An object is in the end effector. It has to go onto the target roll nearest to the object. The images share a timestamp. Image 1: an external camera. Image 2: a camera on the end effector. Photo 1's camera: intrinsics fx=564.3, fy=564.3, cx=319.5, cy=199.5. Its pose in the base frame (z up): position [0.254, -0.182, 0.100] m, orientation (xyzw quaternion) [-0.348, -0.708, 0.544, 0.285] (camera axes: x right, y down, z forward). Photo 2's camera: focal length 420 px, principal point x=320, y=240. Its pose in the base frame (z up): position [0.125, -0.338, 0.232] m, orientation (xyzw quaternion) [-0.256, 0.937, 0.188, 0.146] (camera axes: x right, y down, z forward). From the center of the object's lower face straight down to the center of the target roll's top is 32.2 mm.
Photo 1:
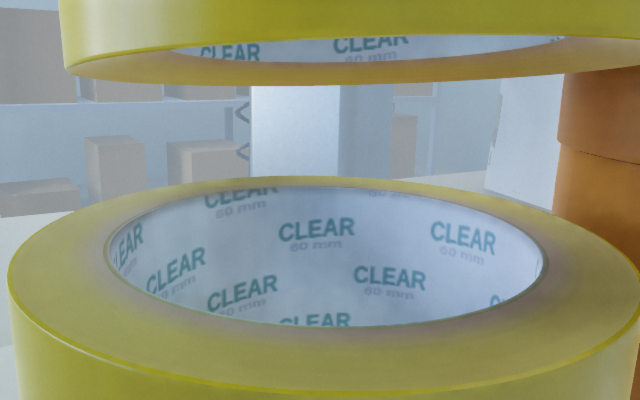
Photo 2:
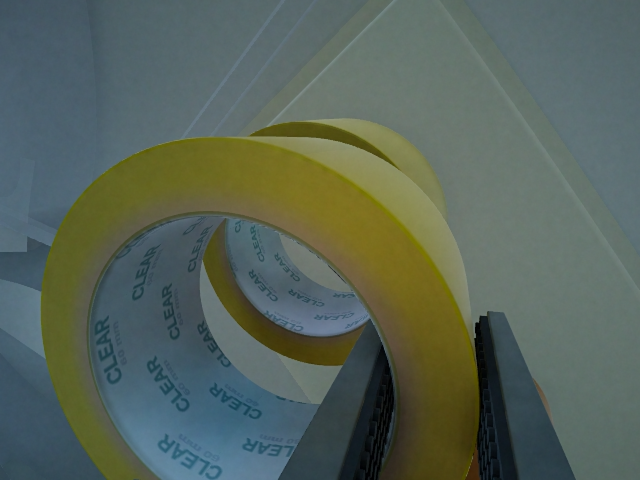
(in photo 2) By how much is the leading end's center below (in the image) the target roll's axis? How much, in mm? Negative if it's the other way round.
+5.4
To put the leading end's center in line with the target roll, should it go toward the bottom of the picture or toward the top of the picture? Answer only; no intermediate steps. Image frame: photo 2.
Up
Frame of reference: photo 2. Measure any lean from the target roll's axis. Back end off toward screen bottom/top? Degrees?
Toward screen top, 4°
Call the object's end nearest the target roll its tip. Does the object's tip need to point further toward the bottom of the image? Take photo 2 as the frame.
No
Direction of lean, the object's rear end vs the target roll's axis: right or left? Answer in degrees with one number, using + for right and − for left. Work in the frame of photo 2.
+5
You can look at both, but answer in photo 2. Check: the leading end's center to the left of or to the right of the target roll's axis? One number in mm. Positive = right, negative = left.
+14.5
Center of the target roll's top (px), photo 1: x=325, y=232
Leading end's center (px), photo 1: x=364, y=72
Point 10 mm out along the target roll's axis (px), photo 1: x=327, y=185
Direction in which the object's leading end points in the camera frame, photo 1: [0.02, 0.99, 0.15]
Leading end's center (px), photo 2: x=304, y=296
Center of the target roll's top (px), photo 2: x=303, y=253
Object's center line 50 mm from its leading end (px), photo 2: x=245, y=361
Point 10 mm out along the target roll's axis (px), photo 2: x=294, y=260
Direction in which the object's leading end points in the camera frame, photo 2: [0.29, -0.23, 0.93]
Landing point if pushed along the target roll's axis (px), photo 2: x=333, y=268
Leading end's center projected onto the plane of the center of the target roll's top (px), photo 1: x=358, y=215
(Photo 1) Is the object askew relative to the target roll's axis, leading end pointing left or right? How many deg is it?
Right, 3°
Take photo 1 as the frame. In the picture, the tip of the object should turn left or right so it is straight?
left
